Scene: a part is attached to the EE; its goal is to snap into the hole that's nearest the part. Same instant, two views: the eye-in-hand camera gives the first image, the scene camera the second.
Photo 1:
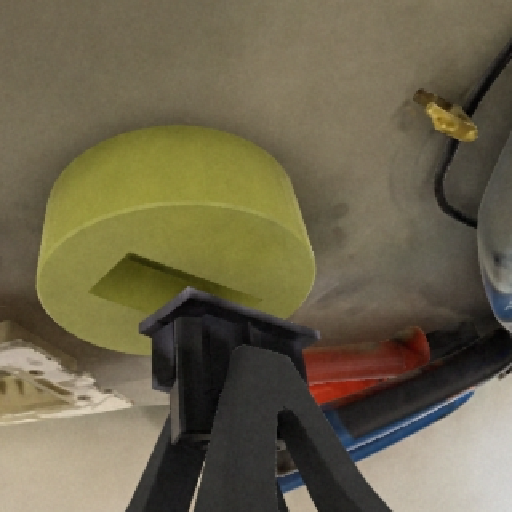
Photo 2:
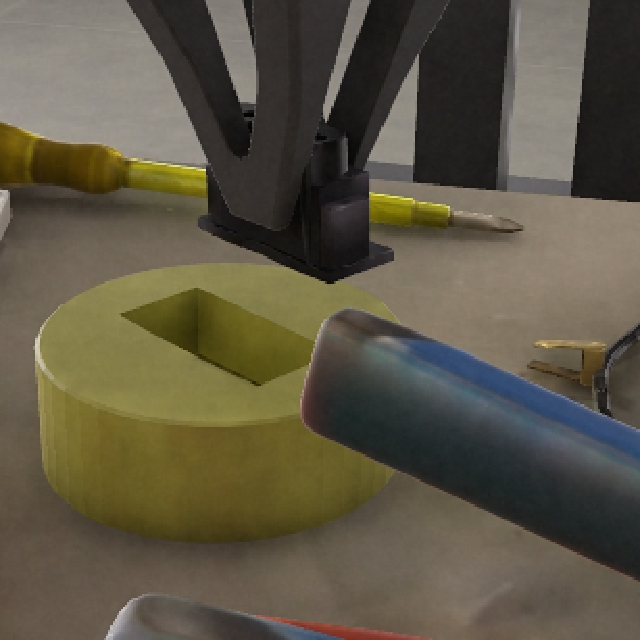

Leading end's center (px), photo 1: (233, 329)
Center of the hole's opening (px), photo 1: (177, 298)
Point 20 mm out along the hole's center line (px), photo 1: (183, 366)
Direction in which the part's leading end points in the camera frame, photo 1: [-0.08, -0.68, 0.72]
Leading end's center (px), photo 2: (293, 244)
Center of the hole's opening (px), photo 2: (225, 333)
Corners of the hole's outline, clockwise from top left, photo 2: (116, 315), (198, 286), (337, 352), (256, 387)
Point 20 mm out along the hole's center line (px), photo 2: (224, 243)
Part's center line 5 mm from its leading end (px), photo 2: (293, 222)
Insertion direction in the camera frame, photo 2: [-0.07, 0.92, 0.39]
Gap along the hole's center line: 16 mm
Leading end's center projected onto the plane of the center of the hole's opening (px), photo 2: (292, 315)
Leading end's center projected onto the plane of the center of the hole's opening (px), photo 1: (224, 271)
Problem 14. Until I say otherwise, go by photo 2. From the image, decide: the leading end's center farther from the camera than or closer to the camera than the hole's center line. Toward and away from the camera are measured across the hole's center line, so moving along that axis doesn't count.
Farther
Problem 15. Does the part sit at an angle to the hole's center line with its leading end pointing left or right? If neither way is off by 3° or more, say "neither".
neither
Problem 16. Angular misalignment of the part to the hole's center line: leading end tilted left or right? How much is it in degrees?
Right, 1°
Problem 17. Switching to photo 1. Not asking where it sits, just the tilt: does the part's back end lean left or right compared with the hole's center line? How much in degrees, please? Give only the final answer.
Left, 1°
